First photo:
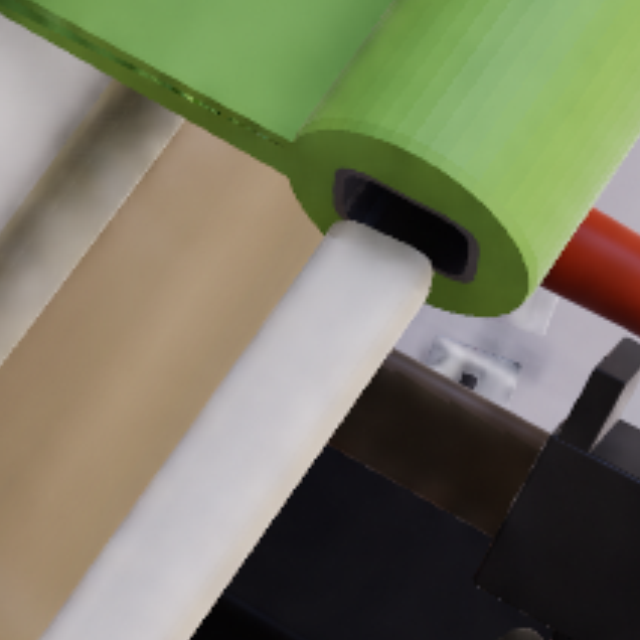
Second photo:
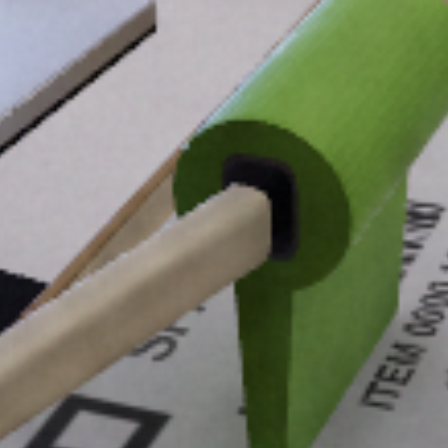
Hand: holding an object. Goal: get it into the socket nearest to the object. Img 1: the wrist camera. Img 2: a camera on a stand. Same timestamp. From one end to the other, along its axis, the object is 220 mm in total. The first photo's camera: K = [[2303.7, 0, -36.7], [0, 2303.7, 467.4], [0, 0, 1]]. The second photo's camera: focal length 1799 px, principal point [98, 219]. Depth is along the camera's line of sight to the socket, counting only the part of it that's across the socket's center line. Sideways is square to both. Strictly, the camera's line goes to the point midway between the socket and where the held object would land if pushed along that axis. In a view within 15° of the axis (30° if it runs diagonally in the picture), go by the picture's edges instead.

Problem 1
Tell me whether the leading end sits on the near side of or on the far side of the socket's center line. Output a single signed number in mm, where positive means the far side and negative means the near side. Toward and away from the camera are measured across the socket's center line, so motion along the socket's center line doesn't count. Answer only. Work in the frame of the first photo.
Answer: 0

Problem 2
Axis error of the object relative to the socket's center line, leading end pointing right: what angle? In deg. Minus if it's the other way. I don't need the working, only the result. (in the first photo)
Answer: 0

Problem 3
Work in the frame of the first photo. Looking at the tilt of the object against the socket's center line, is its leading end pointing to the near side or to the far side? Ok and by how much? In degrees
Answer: far side, 12°
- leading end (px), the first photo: [383, 255]
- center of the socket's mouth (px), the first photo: [404, 225]
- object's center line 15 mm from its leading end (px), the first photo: [231, 475]
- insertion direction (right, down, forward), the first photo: [0.58, -0.77, 0.26]
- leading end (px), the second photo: [252, 220]
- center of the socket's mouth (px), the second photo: [260, 207]
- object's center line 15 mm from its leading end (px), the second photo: [119, 307]
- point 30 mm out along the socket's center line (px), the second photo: [63, 444]
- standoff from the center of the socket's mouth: 2 mm
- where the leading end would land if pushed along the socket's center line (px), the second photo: [262, 208]
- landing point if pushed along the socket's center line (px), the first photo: [403, 227]
